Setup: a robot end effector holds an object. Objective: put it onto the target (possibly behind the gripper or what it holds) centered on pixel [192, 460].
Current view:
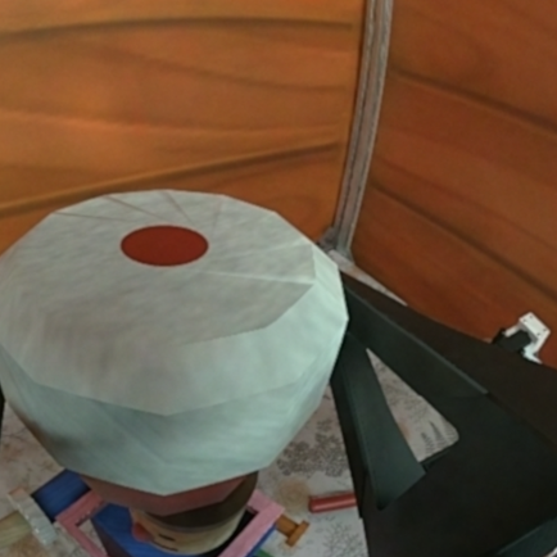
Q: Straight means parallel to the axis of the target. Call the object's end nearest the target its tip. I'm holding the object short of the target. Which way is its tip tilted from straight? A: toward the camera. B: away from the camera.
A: A
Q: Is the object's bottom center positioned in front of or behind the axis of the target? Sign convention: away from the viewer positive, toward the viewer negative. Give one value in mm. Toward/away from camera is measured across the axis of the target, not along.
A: -1.2
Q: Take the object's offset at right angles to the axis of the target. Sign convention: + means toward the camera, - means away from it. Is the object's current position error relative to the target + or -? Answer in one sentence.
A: The error is +.
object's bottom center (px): (163, 427)
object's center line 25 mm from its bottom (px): (163, 367)
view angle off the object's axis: 36.8 deg
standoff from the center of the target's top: 24.4 mm
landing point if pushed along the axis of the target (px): (162, 462)
